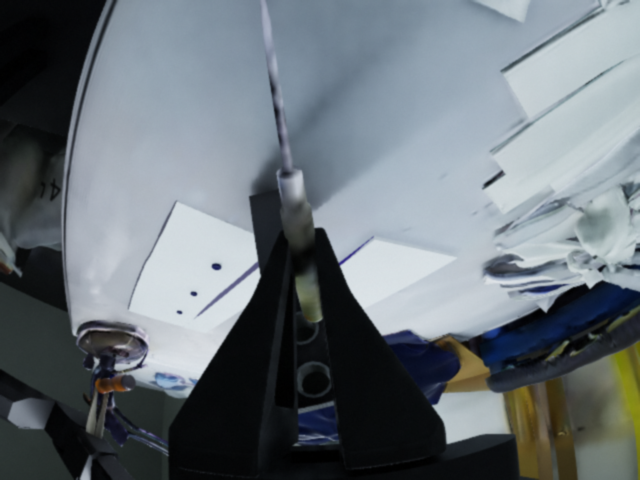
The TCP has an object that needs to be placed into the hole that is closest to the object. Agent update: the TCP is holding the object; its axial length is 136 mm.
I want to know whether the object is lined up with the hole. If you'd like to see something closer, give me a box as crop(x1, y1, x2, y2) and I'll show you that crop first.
crop(270, 260, 370, 360)
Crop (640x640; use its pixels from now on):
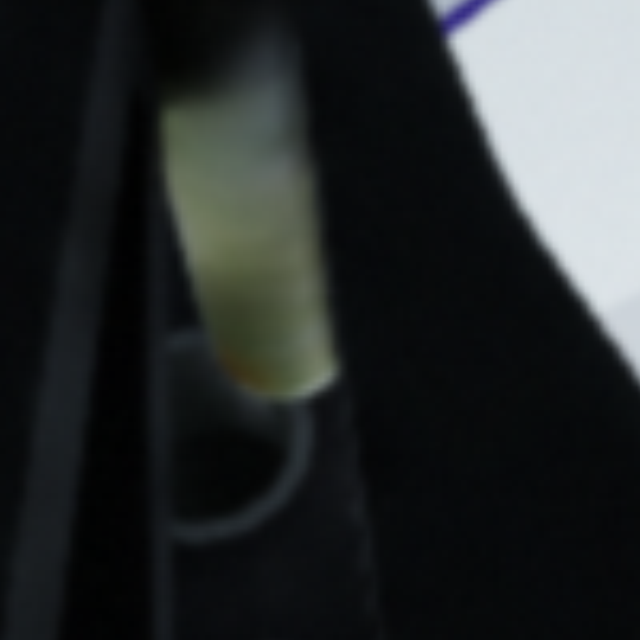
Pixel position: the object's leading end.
(286, 356)
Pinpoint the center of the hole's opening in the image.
(195, 433)
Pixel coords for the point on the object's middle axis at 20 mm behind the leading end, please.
(262, 228)
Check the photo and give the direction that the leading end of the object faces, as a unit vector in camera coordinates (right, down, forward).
[0.07, 0.66, 0.74]
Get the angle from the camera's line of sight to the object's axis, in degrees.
27
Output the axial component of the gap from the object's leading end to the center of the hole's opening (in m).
0.001
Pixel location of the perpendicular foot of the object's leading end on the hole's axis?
(193, 428)
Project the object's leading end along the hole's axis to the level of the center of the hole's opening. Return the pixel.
(287, 362)
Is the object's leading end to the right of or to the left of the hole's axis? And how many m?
0.009 m right
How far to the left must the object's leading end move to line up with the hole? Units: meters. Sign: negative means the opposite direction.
0.009
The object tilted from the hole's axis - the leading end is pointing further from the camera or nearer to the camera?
Nearer
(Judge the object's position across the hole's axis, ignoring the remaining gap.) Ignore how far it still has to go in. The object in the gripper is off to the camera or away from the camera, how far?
Away from the camera, 4 mm.
